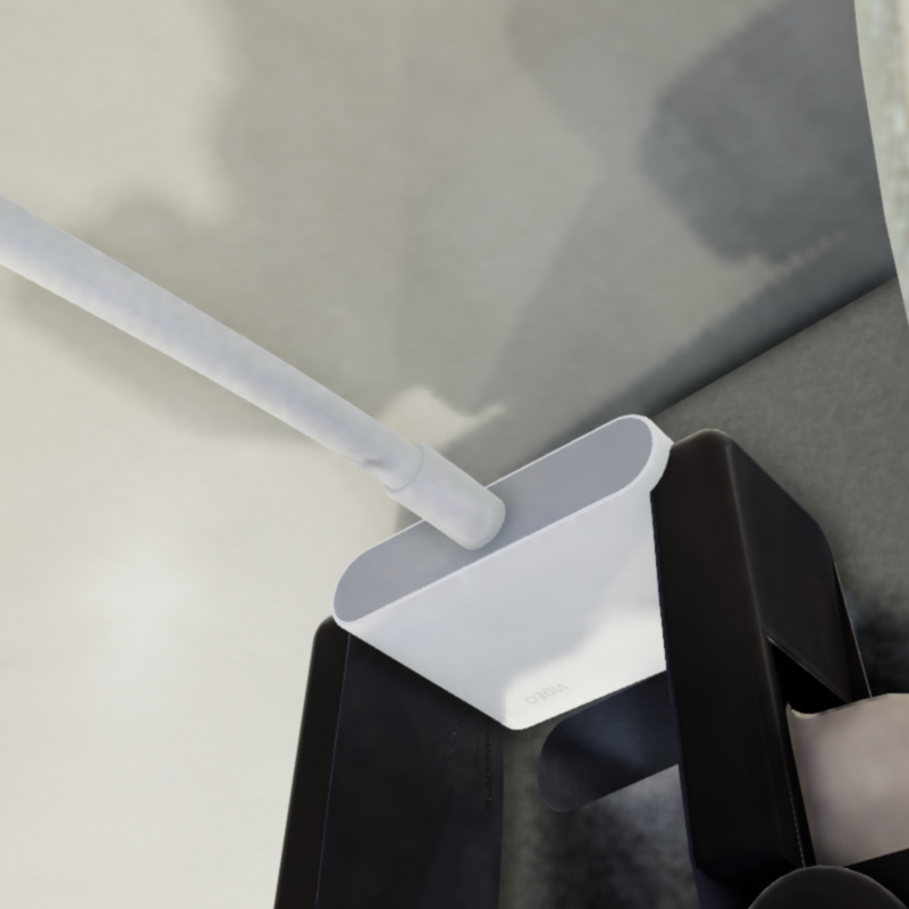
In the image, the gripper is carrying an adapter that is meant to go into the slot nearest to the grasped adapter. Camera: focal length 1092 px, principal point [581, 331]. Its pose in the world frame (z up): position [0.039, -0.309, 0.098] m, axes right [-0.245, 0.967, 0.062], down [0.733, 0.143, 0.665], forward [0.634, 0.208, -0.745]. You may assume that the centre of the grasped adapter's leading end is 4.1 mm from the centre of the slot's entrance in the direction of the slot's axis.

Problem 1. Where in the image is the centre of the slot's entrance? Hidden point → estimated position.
[687, 708]
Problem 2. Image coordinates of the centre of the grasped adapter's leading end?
[640, 643]
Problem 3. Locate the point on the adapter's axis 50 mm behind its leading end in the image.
[290, 368]
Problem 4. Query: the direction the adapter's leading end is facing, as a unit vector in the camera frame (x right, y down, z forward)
[0.58, 0.59, 0.56]
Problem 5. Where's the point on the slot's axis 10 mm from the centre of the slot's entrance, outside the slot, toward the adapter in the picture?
[630, 669]
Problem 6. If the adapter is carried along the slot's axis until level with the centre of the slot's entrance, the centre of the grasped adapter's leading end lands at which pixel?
[662, 659]
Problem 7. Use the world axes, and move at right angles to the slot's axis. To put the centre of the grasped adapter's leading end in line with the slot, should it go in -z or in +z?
+z
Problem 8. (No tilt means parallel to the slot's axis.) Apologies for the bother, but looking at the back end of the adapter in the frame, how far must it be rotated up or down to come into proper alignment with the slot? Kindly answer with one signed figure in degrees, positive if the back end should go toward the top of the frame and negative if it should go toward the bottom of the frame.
-2°
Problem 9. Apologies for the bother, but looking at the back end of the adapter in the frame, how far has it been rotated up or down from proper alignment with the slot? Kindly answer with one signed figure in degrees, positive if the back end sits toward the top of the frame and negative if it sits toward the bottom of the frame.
+2°
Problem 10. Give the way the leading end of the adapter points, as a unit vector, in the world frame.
[0.65, 0.76, 0.01]
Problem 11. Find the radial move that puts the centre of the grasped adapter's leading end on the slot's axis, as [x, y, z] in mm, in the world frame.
[-1.7, 1.4, 6.5]
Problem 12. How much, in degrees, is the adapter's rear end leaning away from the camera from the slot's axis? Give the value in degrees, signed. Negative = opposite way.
-1
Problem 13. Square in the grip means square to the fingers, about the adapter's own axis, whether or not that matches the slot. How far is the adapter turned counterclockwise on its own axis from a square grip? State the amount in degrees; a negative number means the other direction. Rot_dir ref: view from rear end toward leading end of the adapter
1
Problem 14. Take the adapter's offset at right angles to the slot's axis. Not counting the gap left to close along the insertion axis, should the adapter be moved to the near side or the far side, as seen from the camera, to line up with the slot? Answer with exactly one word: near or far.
near
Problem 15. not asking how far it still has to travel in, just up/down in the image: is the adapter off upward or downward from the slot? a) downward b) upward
b
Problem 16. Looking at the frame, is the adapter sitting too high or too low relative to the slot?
Too high
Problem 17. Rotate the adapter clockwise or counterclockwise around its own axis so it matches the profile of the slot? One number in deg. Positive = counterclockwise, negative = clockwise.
2
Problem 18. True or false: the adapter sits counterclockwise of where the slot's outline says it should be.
False.
